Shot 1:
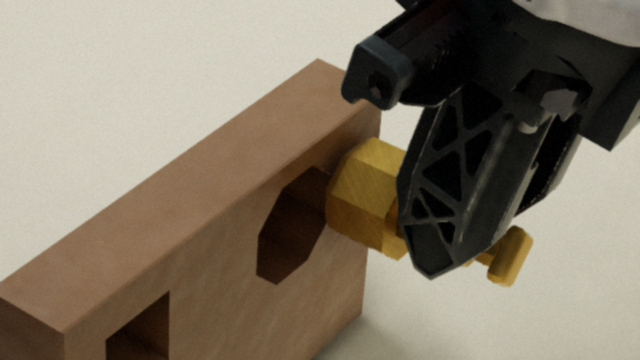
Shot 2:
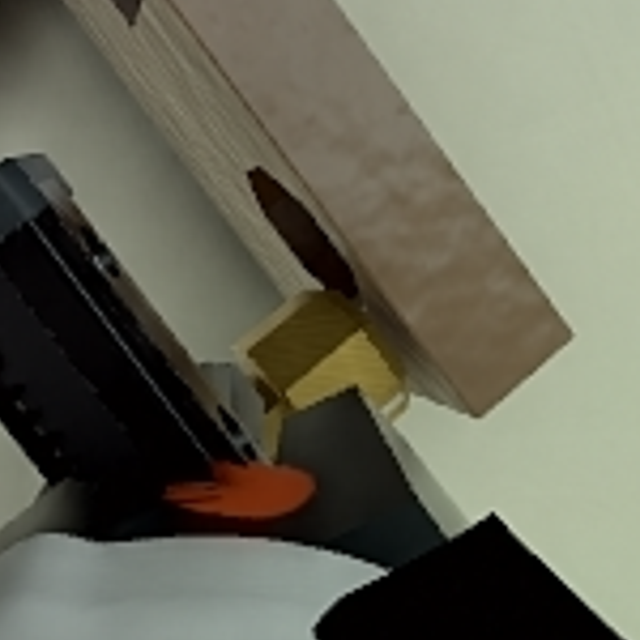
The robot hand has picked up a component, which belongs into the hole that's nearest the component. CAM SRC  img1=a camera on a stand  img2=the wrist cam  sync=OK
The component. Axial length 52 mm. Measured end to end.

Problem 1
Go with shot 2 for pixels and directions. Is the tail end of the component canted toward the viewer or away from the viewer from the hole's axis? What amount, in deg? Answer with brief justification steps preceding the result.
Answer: If it were straight, the component would be seen about 78° from end-on
It's seen about 77° from end-on
Its tail end leans 78 - 77 = 1° toward the viewer, so its leading end points away from the viewer
Answer: 1 degree toward
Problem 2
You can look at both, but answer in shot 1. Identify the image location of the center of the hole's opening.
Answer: (295, 225)
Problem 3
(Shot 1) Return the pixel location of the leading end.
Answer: (350, 182)
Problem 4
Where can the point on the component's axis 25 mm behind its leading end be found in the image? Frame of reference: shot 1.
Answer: (430, 219)
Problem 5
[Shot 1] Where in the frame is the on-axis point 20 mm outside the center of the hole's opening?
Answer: (359, 258)
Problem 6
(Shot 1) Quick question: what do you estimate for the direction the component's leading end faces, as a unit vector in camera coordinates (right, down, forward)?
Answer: [-0.80, -0.38, 0.46]
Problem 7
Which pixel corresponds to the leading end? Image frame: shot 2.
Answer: (365, 337)
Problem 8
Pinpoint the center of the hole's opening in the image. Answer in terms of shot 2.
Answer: (303, 239)
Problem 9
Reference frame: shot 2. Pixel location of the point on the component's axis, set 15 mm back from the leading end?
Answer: (302, 391)
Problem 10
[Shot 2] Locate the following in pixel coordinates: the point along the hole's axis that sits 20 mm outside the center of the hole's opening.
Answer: (216, 307)
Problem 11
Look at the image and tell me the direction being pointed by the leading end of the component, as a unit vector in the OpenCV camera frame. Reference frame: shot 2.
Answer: [0.78, -0.60, 0.21]
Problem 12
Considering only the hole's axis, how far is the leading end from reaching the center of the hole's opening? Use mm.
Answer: 2.2 mm
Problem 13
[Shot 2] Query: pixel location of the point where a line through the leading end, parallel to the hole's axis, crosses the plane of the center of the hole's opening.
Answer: (375, 330)
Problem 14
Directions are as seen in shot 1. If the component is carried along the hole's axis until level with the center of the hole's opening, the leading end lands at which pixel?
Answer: (343, 179)
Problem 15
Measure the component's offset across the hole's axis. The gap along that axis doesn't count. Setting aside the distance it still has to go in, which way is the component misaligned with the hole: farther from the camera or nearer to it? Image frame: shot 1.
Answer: Farther
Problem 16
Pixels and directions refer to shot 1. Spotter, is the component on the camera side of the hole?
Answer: No
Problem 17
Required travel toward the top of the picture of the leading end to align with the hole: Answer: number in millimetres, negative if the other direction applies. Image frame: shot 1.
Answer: -16.1
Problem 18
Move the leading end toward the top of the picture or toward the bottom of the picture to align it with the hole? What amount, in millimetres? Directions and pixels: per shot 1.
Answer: 16.1 mm down
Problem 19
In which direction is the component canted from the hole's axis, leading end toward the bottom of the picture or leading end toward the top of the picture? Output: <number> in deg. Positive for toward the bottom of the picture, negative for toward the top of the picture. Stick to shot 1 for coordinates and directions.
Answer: 1
